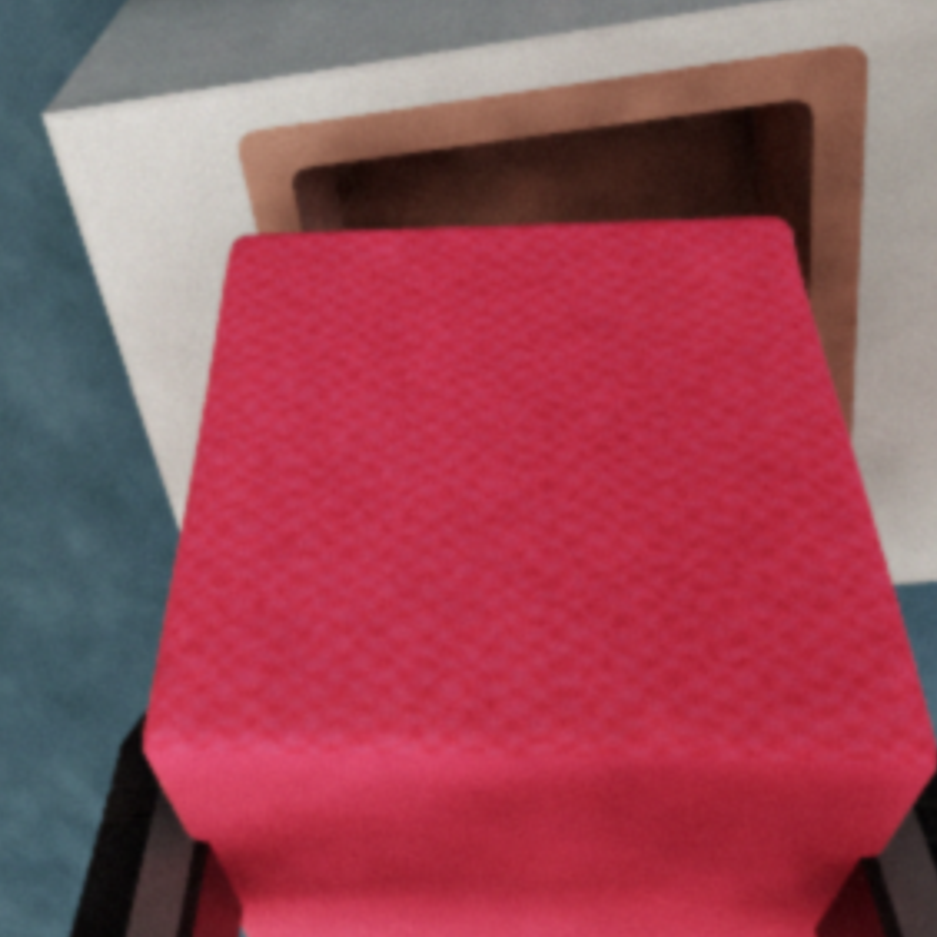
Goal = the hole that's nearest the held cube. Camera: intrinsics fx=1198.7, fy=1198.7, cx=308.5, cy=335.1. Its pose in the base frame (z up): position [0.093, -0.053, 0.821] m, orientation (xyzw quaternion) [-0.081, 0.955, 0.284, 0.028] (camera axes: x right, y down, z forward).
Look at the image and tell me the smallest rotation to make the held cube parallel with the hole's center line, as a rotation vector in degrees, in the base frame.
[15, 4, 0]
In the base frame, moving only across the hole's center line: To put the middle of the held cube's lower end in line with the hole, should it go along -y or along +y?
-y
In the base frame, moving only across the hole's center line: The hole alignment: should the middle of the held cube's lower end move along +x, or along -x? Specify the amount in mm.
-x, 9.5 mm
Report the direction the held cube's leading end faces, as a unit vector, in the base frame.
[0.06, -0.26, -0.96]
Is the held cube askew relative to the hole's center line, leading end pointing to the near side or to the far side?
near side
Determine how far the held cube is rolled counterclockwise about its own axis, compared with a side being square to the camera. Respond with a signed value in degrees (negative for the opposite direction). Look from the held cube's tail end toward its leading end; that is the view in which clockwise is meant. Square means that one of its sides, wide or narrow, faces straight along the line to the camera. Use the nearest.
-2.0
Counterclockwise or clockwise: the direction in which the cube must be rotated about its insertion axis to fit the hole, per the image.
counterclockwise
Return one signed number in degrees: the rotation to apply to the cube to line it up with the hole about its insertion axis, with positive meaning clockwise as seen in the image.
-6.1
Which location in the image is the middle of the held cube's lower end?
[500, 391]
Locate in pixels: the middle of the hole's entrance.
[563, 351]
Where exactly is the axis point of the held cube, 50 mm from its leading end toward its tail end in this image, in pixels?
[515, 715]
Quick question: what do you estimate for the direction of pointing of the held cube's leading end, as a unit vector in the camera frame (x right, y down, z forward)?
[0.07, -0.75, 0.66]
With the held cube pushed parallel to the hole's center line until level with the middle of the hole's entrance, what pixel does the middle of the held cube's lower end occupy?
[497, 356]
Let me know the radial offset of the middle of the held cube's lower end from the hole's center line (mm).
9.9 mm
